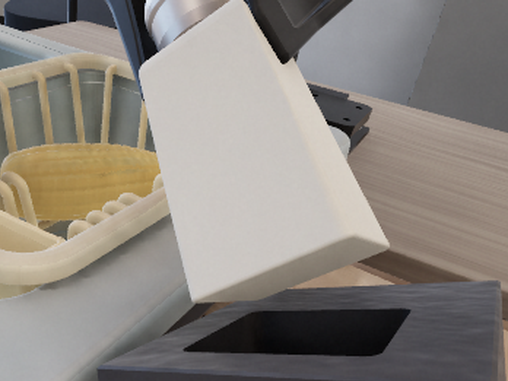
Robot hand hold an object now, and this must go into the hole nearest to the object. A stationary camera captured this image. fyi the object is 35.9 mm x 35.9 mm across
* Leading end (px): x=296, y=277
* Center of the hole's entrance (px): x=301, y=328
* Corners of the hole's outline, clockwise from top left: x=177, y=351, x=252, y=311, x=413, y=308, x=379, y=356
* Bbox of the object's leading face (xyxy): [189, 241, 393, 308]
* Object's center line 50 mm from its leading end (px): x=223, y=78
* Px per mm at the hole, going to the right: 4.6
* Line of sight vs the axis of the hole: 77°
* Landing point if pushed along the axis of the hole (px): x=302, y=329
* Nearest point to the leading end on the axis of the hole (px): x=296, y=277
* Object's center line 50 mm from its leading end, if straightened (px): x=273, y=40

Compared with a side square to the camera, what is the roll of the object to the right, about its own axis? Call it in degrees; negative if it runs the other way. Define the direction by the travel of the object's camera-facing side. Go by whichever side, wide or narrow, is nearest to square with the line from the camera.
-18

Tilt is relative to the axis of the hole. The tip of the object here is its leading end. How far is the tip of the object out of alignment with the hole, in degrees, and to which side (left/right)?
14 degrees, right

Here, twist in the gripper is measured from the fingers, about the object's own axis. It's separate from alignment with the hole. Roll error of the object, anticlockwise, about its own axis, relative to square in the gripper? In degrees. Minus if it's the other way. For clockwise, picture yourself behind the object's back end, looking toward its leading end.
+3

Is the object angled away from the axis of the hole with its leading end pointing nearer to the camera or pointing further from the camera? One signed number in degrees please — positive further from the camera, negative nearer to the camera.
-14

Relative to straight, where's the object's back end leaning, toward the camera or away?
It's leaning away from the camera.

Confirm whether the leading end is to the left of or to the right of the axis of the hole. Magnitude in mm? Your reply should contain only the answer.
0 mm

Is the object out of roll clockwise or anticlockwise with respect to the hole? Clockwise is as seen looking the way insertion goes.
Anticlockwise

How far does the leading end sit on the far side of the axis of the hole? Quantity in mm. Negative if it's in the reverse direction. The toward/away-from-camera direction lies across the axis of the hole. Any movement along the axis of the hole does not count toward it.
0
